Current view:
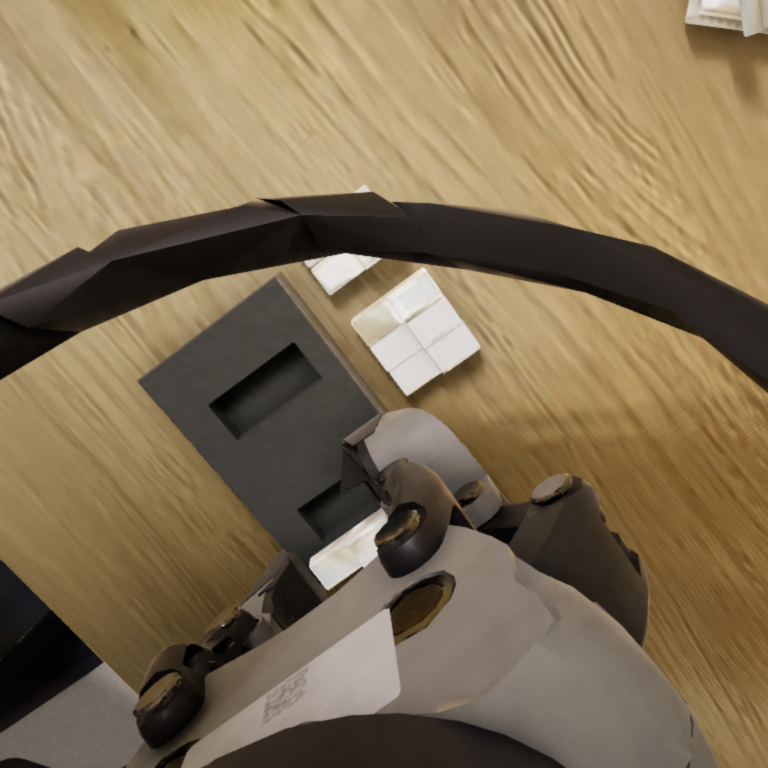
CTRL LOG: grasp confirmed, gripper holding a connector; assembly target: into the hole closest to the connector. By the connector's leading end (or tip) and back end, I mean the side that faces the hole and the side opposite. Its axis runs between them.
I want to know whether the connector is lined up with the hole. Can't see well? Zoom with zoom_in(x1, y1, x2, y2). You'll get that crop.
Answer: zoom_in(230, 400, 480, 650)
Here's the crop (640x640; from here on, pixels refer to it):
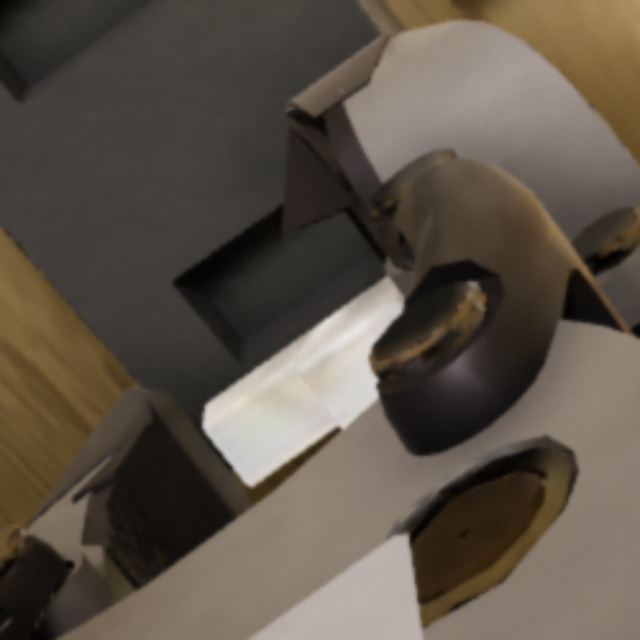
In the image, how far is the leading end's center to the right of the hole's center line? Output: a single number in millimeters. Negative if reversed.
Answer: 1.5
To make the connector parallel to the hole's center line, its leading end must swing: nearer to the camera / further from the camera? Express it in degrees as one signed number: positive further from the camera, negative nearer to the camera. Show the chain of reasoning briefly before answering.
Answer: If it were straight, the connector would be seen about 29° from end-on
It's seen about 22° from end-on
Its back end leans 29 - 22 = 7° nearer to the camera, so its leading end points further from the camera
=> -7
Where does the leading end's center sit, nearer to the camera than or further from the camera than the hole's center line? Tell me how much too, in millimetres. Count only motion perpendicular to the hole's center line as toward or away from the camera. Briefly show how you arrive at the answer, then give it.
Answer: Leading end at [320, 369], hole at [311, 252]
Gap along the axis ≈ 5.6 mm
Pushed straight in, it lands at [321, 344]
Its miss has a component of 91.9 px further from the camera
Scale that way ≈ 8.01 px/mm
Offset = 91.9 / 8.01 = 11.5 mm
=> further, 11.5 mm
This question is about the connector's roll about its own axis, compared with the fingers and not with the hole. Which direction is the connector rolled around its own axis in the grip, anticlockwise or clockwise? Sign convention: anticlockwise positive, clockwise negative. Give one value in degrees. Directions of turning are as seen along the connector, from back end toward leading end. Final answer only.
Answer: -1
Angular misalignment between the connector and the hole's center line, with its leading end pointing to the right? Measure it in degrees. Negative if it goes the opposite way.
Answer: -2
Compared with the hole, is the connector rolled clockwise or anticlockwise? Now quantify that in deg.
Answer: clockwise, 1°
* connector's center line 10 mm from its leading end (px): [323, 405]
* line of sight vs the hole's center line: 25°
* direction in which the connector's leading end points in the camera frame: [-0.07, -0.14, 0.99]
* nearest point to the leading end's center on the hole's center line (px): [310, 274]
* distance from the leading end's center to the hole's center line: 11.6 mm
